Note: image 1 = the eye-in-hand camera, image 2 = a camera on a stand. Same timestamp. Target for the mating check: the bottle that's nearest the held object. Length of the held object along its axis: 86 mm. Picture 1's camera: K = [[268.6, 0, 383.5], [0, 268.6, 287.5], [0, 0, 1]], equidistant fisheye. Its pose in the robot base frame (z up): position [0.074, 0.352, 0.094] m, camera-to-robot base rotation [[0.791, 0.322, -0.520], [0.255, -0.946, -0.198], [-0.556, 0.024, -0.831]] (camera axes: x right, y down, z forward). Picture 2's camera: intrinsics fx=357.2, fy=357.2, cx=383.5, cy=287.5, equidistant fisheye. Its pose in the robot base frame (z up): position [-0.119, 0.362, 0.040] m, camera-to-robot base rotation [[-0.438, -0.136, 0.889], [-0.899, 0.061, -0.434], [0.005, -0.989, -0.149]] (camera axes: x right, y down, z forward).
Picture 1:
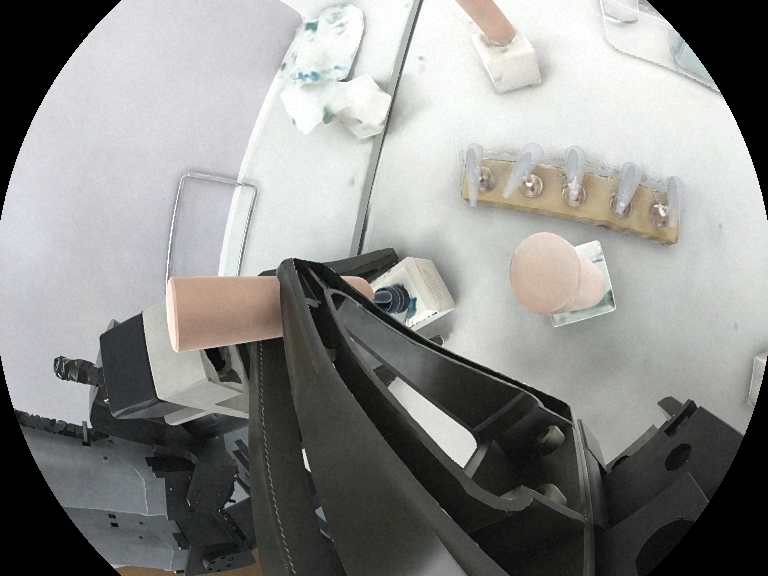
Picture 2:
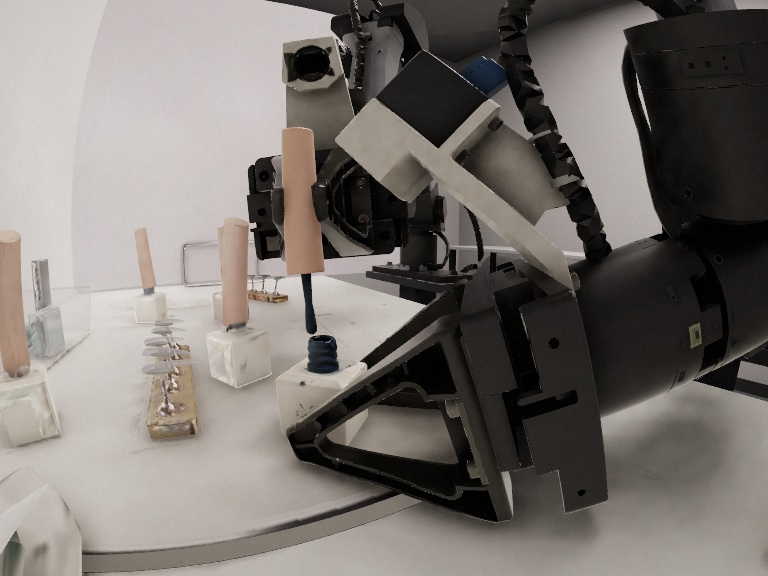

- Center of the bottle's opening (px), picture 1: (382, 300)
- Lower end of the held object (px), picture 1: (388, 296)
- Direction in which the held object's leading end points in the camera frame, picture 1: [0.46, -0.01, 0.89]
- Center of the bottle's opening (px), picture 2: (321, 338)
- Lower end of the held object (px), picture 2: (312, 334)
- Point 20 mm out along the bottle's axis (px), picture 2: (320, 289)
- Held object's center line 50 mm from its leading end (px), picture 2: (301, 211)
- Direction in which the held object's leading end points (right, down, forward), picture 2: [0.08, 0.99, 0.08]
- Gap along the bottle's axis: 1.3 mm
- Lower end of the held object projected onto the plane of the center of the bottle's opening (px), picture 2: (312, 337)
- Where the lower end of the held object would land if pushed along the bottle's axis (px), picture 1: (390, 296)
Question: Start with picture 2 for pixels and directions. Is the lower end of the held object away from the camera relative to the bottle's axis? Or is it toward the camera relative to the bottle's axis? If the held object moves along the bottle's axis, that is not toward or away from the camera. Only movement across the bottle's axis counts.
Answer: Away
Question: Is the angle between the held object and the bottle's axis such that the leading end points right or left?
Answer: Right
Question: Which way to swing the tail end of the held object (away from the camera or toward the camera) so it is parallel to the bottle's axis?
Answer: Toward
